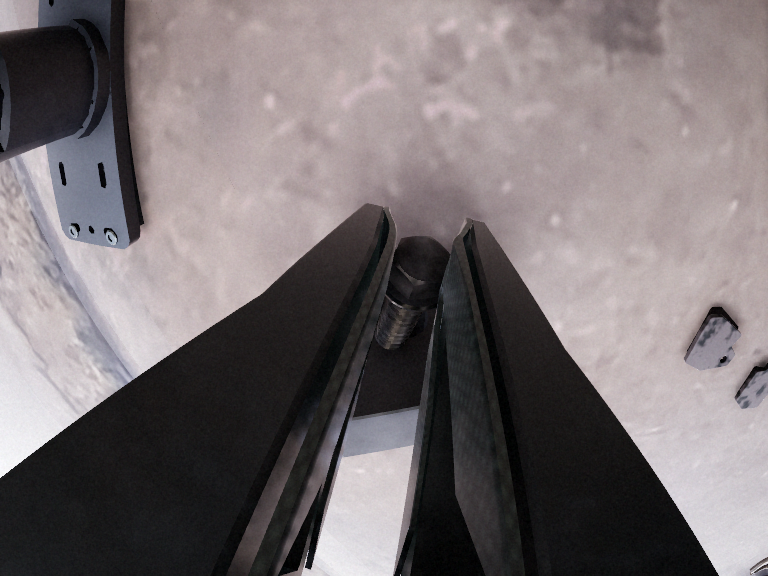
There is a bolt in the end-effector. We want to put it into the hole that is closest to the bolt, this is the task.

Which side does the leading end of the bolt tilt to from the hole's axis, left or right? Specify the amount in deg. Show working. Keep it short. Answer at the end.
Leading end at (391,334)
30 mm back along its center line: (418,270)
If it were straight, that would be at (390,246)
The difference has a component of 27.9 px right
At about 5.27 px/mm, that's 27.9 / 5.27 = 5.3 mm
Its tail end leans asin(5.3 / 30) = 10° that way, so its leading end points left
So: 10° left
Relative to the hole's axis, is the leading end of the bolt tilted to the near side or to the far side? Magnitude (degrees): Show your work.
Leading end at (391,334)
30 mm back along its center line: (418,270)
If it were straight, that would be at (390,246)
The difference has a component of 20.3 px to the near side
At about 3.68 px/mm, that's 20.3 / 3.68 = 5.5 mm
Its tail end leans asin(5.5 / 30) = 11° that way, so its leading end points to the far side
So: 11° to the far side
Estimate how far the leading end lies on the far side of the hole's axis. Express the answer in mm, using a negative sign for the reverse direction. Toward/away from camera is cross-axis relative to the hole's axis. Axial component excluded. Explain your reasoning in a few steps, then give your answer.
Leading end at (391,334), hole at (401,317)
Gap along the axis ≈ 1.7 mm
Pushed straight in, it lands at (391,338)
Its miss has a component of 21.5 px to the near side
Scale that way ≈ 3.13 px/mm
Offset = 21.5 / 3.13 = 6.9 mm
So: -6.9
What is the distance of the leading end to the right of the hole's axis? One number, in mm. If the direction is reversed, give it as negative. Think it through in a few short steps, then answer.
Leading end at (391,334), hole at (401,317)
Gap along the axis ≈ 1.7 mm
Pushed straight in, it lands at (391,338)
Its miss has a component of 10.3 px left
Scale that way ≈ 3.86 px/mm
Offset = 10.3 / 3.86 = 2.7 mm
So: -2.7
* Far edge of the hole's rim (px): (402,296)
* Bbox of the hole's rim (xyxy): [375, 296, 428, 339]
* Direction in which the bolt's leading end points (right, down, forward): [-0.15, 0.50, 0.85]
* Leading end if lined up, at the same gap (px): (402,313)
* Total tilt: 15°
